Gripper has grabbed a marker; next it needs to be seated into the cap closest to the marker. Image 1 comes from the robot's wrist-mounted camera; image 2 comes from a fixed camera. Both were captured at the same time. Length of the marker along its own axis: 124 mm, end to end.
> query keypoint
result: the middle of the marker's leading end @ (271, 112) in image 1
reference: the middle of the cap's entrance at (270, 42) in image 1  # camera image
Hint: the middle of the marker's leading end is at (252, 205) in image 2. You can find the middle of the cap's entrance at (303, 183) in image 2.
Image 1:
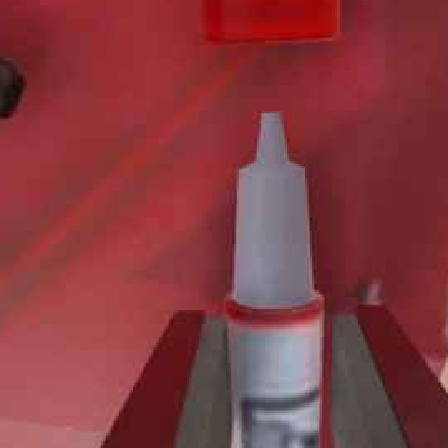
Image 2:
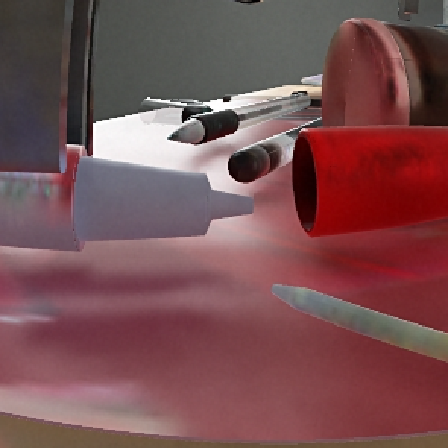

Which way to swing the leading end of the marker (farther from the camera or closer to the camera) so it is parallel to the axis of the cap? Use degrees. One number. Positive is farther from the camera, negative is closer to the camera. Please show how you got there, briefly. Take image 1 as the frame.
Leading end at (271, 112)
30 mm back along its center line: (271, 333)
If it were straight, that would be at (275, 327)
The difference has a component of 6.6 px closer to the camera
At about 2.67 px/mm, that's 6.6 / 2.67 = 2.5 mm
Its back end leans asin(2.5 / 30) = 5° that way, so its leading end points farther from the camera
Answer: -5
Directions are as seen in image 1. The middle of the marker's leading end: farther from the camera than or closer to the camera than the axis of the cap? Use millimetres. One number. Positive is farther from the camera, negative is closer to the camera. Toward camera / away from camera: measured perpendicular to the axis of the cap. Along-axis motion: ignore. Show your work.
Image 1: leading end at (271, 112), cap at (270, 42)
Image 2: leading end at (252, 205), cap at (303, 183)
Let g be the gap along the axis, d the offset away from image 1's camera, and s the offset to the right in image 1
s ≈ -0.1 mm
In image 1 it looks 7.8 mm out along the axis: 1.0 g = 7.8
In image 2 it looks 2.8 mm across the axis (down is positive): 1.0 d + 0.09 s = 2.8
Solving: g = 7.8 mm, d = 2.8 mm
Answer: 2.8
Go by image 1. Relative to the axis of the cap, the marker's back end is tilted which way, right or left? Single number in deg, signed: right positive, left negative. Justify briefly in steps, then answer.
Leading end at (271, 112)
30 mm back along its center line: (271, 333)
If it were straight, that would be at (275, 327)
The difference has a component of 3.7 px left
At about 6.59 px/mm, that's 3.7 / 6.59 = 0.6 mm
Its back end leans asin(0.6 / 30) = 1° that way, so its leading end points right
Answer: -1
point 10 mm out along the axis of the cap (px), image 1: (272, 134)
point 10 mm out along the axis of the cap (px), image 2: (235, 187)
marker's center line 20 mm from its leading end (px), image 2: (112, 200)
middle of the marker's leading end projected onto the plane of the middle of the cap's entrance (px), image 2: (304, 202)
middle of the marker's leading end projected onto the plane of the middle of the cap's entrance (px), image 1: (270, 42)
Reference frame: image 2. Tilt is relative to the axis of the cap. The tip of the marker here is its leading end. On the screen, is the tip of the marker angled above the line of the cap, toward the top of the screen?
No
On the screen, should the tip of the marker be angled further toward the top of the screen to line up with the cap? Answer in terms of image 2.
Yes
